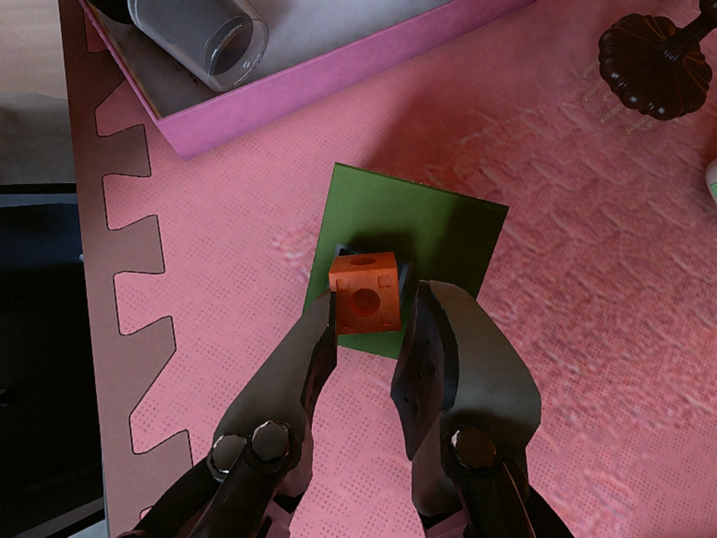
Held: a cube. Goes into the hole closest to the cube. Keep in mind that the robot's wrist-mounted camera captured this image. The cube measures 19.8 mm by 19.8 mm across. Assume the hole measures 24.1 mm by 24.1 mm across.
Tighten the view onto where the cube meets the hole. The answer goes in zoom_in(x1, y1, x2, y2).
zoom_in(280, 160, 450, 330)
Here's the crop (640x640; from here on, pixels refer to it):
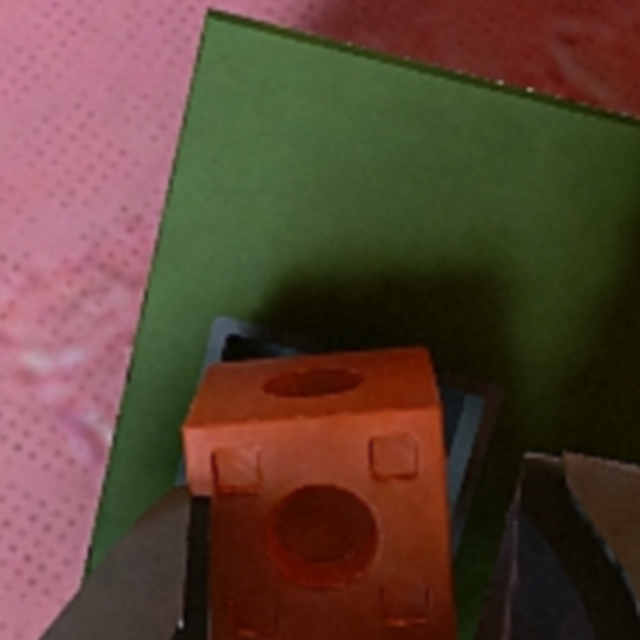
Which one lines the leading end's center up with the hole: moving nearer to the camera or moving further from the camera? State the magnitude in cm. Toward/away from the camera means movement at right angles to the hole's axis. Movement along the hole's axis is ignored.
0.31 cm further
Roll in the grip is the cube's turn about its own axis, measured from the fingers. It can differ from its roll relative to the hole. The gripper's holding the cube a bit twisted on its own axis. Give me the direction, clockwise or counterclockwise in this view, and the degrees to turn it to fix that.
Clockwise, 8°
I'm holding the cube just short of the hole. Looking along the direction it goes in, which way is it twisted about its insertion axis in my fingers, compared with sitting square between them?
Counterclockwise
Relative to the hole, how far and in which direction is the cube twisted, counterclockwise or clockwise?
It's twisted 19° counterclockwise.
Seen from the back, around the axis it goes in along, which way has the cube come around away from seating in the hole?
Counterclockwise
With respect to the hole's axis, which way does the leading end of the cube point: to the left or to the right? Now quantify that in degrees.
0 degrees
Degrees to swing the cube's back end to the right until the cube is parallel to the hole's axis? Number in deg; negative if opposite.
0
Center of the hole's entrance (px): (324, 488)
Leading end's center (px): (326, 459)
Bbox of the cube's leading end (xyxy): [206, 344, 441, 567]
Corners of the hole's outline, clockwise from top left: (226, 332), (486, 397), (416, 636), (168, 575)
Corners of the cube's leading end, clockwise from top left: (206, 362), (427, 344), (441, 552), (229, 567)
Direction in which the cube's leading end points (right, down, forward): [0.04, -0.27, 0.96]
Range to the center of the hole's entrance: 12.6 cm
